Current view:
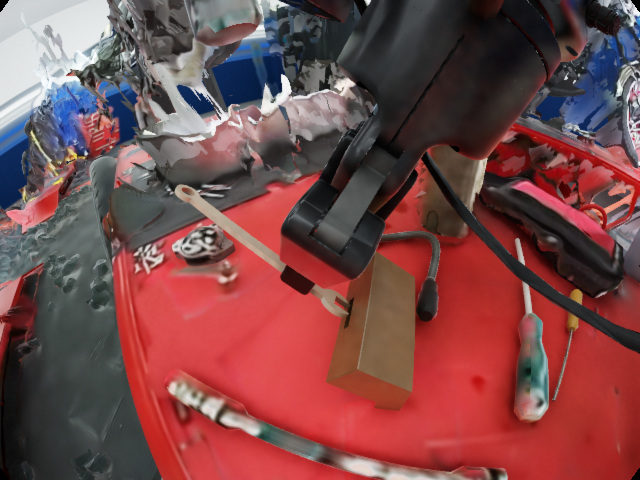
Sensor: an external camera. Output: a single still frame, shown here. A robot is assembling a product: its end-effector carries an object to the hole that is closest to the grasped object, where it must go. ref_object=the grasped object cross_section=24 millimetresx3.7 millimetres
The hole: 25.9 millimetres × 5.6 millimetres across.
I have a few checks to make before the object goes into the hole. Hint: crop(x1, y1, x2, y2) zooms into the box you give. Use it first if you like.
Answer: crop(250, 210, 410, 370)
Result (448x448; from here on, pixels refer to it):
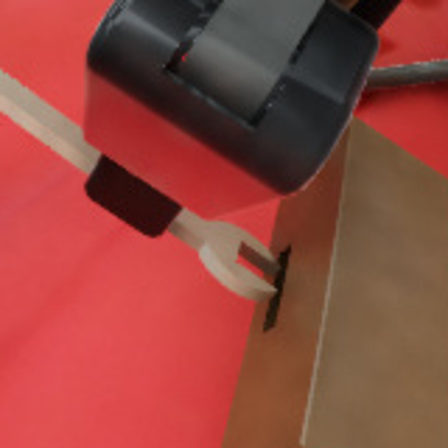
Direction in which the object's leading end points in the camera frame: [0.81, 0.58, 0.03]
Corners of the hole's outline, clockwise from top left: (279, 253), (292, 243), (275, 325), (261, 334)
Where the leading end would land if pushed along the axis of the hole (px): (278, 285)

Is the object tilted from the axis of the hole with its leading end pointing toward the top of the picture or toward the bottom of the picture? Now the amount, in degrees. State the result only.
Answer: Down, 5°

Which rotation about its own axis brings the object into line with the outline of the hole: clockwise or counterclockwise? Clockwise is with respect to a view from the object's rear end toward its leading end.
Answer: Clockwise
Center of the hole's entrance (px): (277, 287)
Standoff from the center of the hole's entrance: 1 mm
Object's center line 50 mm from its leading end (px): (108, 168)

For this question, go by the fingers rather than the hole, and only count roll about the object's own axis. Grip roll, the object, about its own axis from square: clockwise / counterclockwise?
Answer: Counterclockwise
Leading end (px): (275, 283)
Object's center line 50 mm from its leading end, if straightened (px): (101, 183)

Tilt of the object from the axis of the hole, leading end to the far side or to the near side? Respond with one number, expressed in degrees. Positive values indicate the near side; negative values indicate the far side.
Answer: 7

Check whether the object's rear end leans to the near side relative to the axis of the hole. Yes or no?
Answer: No
